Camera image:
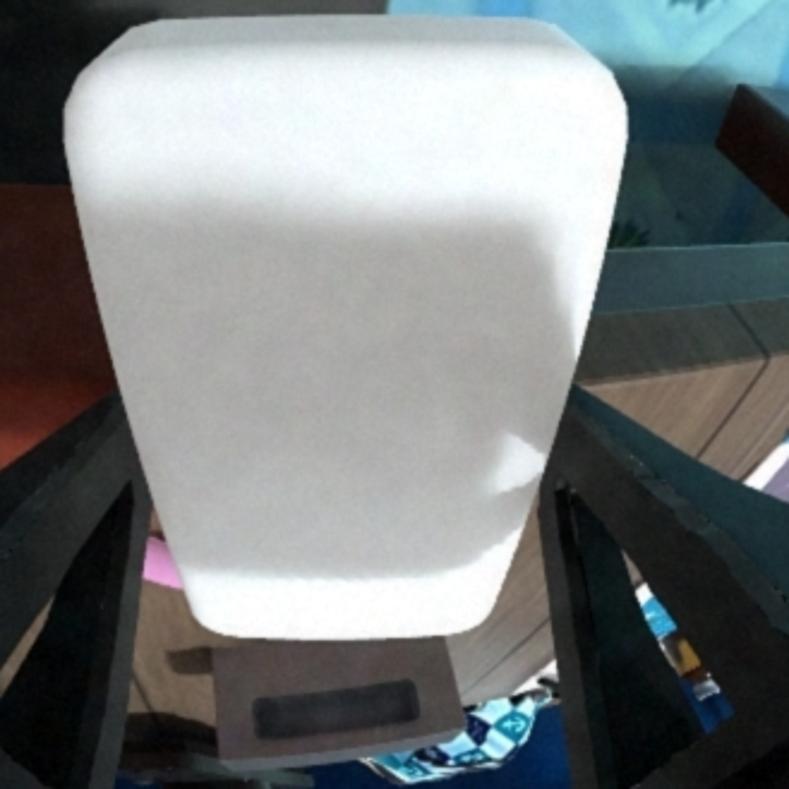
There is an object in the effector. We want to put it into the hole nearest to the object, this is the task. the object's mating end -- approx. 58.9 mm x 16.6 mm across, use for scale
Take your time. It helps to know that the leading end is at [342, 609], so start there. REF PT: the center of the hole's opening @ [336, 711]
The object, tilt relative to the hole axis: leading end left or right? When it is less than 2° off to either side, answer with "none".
none

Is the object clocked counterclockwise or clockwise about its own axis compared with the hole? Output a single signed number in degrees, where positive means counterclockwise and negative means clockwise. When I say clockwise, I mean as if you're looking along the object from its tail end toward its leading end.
-8

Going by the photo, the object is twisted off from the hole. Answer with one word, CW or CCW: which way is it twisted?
CW

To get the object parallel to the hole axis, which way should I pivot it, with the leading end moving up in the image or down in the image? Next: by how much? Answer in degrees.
Up, 6°

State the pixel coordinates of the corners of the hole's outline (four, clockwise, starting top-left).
[250, 698], [413, 677], [422, 719], [254, 741]

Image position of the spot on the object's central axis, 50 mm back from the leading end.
[346, 473]

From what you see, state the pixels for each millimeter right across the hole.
2.8

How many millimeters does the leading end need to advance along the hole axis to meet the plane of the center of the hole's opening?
Unclear from nearly end-on: about 99 to 126 mm. A look from the side would help.

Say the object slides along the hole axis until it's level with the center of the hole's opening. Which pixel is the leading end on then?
[336, 712]

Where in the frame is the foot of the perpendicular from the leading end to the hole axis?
[341, 607]

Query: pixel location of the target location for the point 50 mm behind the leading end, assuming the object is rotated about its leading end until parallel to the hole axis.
[346, 499]
